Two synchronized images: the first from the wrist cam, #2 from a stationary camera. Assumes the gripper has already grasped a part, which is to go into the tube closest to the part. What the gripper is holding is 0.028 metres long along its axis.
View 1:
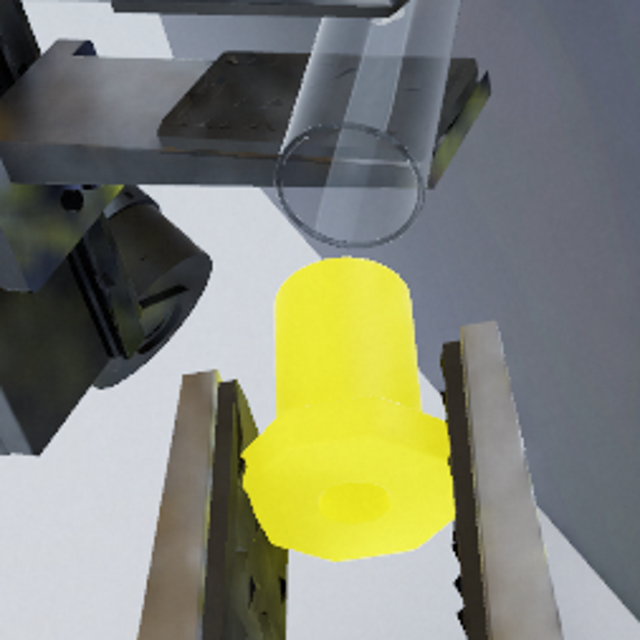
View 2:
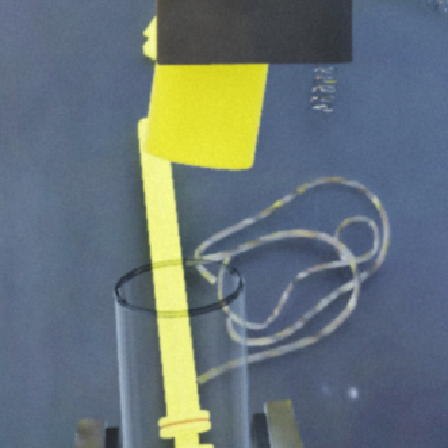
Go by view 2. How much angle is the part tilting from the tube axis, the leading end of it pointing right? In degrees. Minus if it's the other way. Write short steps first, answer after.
Leading end at (197, 159)
10 mm back along its center line: (208, 90)
If it were straight, that would be at (194, 91)
The difference has a component of 13.9 px right
At about 6.92 px/mm, that's 13.9 / 6.92 = 2.0 mm
Its back end leans asin(2.0 / 10) = 12° that way, so its leading end points left
So: -12
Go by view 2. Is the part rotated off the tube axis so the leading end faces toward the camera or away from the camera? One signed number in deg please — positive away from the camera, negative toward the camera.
-9
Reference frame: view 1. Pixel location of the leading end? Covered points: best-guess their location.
(342, 301)
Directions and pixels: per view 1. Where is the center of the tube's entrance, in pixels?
(349, 189)
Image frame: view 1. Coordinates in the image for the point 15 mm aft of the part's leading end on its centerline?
(348, 403)
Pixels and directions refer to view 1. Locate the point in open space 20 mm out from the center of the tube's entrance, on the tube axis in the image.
(323, 290)
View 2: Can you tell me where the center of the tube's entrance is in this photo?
(179, 283)
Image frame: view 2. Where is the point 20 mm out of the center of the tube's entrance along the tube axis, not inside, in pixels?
(172, 148)
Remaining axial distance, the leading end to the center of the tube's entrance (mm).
17.8 mm
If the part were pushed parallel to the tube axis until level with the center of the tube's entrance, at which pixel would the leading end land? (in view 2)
(203, 278)
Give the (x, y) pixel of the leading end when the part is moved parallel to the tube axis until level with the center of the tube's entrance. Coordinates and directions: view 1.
(363, 211)
